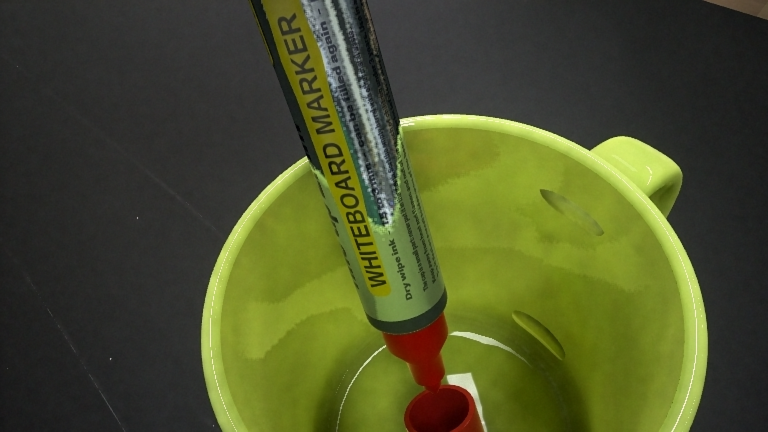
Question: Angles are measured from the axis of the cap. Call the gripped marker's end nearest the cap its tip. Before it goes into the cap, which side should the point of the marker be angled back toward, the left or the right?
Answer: It should be angled back toward the right.

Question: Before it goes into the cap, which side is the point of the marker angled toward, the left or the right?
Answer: It's angled toward the left.

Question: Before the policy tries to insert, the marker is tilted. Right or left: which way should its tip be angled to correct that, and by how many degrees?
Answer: Right, 2 degrees

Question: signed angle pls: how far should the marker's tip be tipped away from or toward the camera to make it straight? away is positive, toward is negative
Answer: -6°

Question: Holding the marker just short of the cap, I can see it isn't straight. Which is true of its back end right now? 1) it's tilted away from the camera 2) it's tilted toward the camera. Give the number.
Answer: 2

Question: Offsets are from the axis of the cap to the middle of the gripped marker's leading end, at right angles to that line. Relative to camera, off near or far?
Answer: Near

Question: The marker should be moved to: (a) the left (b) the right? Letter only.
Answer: a

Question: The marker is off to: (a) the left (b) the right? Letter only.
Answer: b

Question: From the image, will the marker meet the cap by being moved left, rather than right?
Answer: Yes
